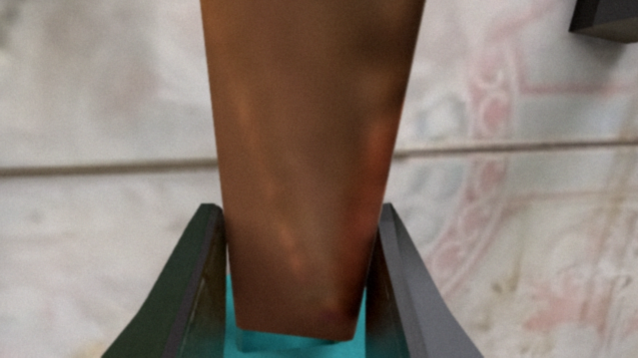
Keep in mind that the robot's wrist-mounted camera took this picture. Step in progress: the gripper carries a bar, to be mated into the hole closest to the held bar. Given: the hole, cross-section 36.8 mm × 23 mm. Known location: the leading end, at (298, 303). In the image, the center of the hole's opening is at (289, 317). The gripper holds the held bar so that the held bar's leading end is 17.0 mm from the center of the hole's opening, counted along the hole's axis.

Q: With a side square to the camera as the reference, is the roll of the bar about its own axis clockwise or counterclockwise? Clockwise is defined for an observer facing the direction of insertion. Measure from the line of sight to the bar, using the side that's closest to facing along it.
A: Clockwise
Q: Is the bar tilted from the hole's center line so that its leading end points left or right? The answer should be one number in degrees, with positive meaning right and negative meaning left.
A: -1
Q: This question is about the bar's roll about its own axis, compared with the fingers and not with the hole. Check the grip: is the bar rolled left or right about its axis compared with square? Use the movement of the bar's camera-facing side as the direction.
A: Left
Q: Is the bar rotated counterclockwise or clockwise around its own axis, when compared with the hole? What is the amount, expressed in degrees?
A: Clockwise, 12 deg
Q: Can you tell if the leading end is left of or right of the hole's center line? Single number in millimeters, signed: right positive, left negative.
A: 2.9
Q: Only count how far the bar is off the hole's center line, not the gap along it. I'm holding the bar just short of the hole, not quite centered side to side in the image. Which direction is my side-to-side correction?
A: Leftward.
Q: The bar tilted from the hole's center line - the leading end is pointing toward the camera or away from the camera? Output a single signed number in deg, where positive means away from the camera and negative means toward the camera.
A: 1
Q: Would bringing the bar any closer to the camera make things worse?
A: Yes
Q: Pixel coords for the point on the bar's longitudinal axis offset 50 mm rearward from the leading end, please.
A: (305, 170)
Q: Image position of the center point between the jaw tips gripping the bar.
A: (300, 237)
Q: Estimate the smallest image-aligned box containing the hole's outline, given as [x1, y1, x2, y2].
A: [234, 288, 345, 353]
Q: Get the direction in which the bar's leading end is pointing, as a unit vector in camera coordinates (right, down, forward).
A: [-0.07, 0.83, 0.55]
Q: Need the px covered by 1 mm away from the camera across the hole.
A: 2.5
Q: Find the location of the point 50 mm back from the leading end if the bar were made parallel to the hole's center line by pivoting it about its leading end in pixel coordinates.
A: (302, 169)
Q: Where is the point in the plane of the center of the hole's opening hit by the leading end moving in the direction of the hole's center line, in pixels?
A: (297, 334)
